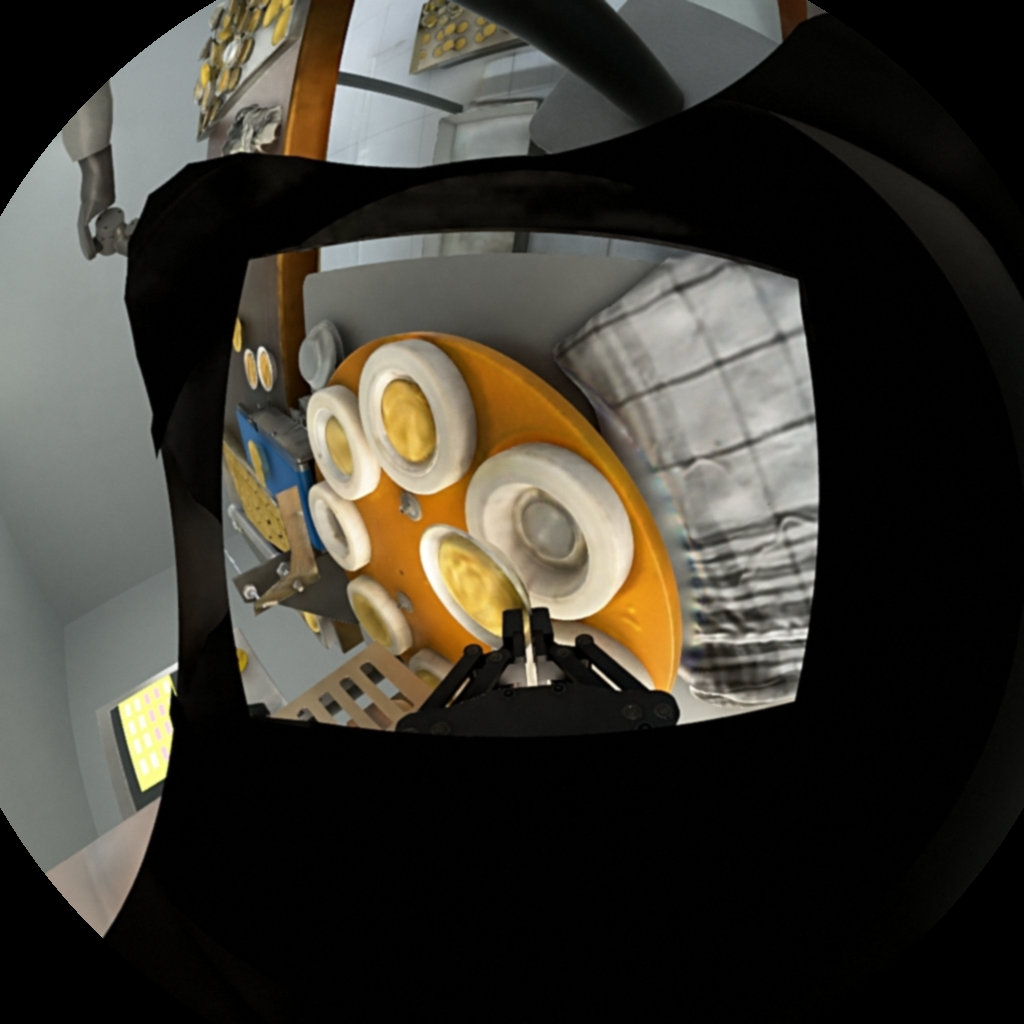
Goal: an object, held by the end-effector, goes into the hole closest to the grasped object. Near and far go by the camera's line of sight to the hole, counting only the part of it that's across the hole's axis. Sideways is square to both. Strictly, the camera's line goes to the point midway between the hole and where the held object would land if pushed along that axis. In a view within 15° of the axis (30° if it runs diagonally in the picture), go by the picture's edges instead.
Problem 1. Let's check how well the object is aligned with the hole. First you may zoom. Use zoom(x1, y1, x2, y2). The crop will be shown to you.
zoom(380, 430, 640, 690)
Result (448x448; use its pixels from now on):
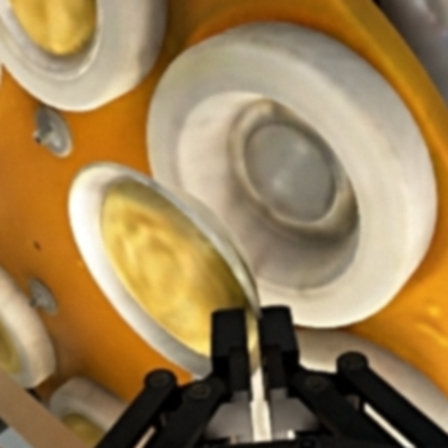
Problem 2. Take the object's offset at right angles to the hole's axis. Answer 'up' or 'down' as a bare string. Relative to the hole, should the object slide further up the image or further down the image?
up
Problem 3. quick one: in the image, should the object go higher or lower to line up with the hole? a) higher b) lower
a
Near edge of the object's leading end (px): [231, 224]
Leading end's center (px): [193, 252]
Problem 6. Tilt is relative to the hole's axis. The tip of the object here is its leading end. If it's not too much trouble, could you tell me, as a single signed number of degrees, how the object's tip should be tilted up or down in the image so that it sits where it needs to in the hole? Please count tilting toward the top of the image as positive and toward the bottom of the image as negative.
-3.0°
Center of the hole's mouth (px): [263, 196]
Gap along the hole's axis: 34.5 mm
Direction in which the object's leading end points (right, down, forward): [0.64, -0.47, 0.61]
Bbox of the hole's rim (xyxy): [181, 92, 359, 290]
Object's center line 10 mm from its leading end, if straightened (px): [169, 269]
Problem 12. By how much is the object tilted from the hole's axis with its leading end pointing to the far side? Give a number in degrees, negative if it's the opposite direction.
-5.4
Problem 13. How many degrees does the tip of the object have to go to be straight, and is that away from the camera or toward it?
5.4°, away from the camera
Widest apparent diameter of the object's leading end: 171 px
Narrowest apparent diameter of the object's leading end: 85 px
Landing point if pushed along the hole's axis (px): [264, 199]
